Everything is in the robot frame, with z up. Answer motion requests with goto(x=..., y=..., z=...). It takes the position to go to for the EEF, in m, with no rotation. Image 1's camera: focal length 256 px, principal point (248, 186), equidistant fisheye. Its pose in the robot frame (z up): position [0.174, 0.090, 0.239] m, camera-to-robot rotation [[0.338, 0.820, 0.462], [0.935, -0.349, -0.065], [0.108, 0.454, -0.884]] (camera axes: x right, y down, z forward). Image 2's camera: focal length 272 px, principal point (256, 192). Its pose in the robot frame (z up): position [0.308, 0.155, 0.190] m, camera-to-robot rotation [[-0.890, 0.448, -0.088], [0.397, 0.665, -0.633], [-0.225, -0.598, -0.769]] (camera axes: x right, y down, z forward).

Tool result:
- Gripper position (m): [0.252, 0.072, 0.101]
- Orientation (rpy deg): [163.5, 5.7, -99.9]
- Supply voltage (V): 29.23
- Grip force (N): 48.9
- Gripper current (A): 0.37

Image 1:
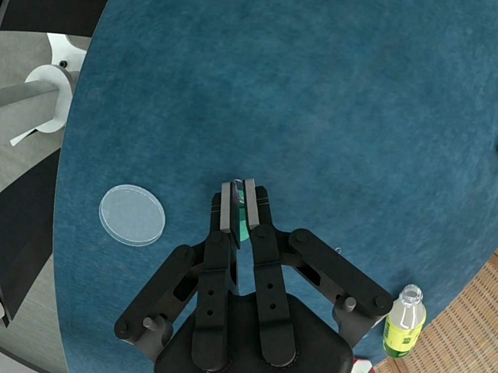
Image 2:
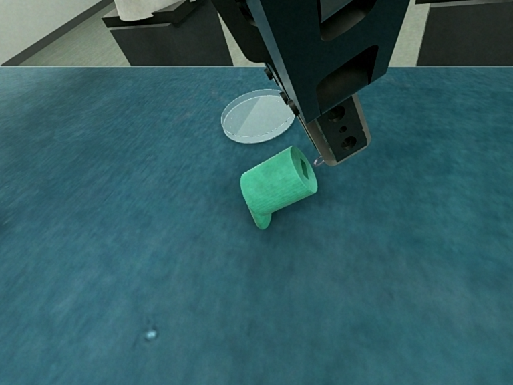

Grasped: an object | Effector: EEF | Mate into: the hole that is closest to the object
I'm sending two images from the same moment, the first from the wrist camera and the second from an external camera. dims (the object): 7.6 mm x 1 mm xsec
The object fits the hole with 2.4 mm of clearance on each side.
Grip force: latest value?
48.9 N
